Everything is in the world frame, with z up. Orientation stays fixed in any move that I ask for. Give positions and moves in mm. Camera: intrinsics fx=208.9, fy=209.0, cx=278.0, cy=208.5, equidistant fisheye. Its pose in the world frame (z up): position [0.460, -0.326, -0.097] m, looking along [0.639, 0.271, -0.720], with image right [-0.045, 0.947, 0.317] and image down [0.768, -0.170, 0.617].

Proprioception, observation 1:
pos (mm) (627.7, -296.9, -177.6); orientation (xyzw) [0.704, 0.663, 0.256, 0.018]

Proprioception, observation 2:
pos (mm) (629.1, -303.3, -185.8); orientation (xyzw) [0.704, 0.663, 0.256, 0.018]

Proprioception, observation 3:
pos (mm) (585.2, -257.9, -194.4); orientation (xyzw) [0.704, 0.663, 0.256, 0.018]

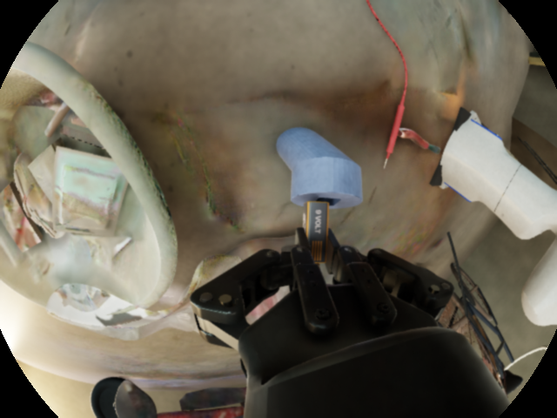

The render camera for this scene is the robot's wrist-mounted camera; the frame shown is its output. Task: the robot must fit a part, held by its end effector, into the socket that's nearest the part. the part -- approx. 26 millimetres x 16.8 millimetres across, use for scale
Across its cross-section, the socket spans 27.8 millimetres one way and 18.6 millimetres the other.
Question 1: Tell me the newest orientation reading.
[0.704, 0.663, 0.256, 0.018]
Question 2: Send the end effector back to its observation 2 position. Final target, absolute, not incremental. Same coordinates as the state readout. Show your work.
Now at (585.2, -257.9, -194.4)
Move by (43.9, -45.4, 8.6)
x: 585.2 + 43.9 = 629.1
y: -257.9 - 45.4 = -303.3
z: -194.4 + 8.6 = -185.8
Final answer: (629.1, -303.3, -185.8)
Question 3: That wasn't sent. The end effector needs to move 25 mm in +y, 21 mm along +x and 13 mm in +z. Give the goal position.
(606.2, -232.9, -181.4)
